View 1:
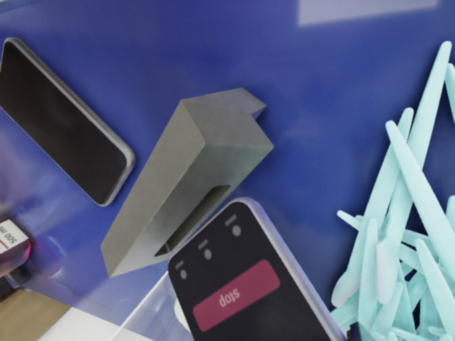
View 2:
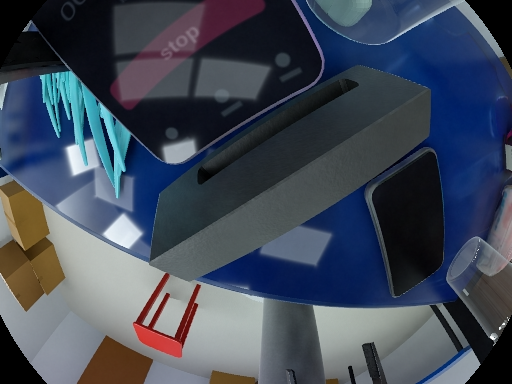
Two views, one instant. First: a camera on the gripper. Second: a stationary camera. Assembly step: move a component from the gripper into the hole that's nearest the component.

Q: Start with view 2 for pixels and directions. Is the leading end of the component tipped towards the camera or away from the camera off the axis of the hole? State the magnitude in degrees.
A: 1 degree towards
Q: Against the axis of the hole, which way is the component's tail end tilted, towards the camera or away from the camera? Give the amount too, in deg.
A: 1 degree away
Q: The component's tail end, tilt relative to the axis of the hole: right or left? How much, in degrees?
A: 1 degree left
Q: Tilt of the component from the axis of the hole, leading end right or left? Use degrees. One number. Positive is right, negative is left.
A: +1
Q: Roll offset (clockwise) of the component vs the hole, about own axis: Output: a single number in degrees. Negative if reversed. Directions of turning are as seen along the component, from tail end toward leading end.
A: +8
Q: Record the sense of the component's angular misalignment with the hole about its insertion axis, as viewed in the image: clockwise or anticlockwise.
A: clockwise
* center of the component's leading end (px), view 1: (202, 229)
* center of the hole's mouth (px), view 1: (187, 225)
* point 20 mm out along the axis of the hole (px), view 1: (201, 255)
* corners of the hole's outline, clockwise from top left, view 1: (213, 186), (232, 184), (170, 252), (152, 257)
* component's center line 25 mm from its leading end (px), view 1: (222, 269)
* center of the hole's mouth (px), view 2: (275, 124)
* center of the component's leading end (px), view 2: (244, 121)
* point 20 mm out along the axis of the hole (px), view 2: (250, 84)
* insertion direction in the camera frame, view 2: [0.50, 0.57, 0.65]
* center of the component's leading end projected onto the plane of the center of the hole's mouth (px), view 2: (255, 137)
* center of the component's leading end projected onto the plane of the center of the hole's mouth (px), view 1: (196, 216)
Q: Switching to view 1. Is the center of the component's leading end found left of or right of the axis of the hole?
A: right
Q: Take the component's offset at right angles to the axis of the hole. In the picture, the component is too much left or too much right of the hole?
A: Too much right
